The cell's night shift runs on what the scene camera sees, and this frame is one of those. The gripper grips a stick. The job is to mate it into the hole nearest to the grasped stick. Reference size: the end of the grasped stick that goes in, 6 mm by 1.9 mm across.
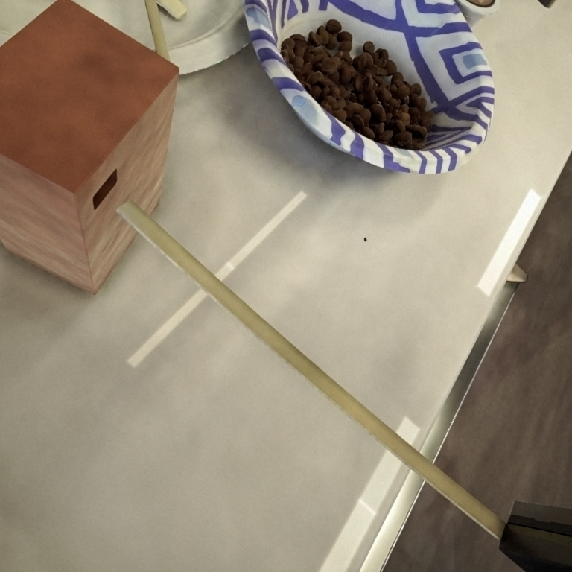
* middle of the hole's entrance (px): (105, 189)
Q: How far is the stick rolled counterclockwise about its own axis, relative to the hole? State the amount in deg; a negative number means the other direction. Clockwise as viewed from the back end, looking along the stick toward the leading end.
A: -1
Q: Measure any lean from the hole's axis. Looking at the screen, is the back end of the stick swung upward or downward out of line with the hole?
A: downward
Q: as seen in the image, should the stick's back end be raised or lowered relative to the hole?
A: it should be raised.
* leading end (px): (123, 205)
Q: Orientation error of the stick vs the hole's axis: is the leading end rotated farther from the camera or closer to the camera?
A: farther
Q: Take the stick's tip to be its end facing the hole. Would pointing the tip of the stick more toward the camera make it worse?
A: No
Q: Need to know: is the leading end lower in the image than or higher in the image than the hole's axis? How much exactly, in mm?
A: lower, 1 mm
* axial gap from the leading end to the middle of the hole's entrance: 6 mm
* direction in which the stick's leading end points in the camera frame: [-0.76, -0.64, -0.06]
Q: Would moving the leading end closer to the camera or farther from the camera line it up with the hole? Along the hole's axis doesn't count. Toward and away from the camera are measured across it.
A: closer
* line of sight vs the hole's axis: 73°
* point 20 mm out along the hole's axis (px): (170, 225)
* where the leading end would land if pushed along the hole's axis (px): (104, 195)
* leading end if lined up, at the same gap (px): (124, 199)
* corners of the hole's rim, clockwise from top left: (116, 167), (117, 182), (94, 211), (92, 197)
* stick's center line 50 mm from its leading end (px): (258, 317)
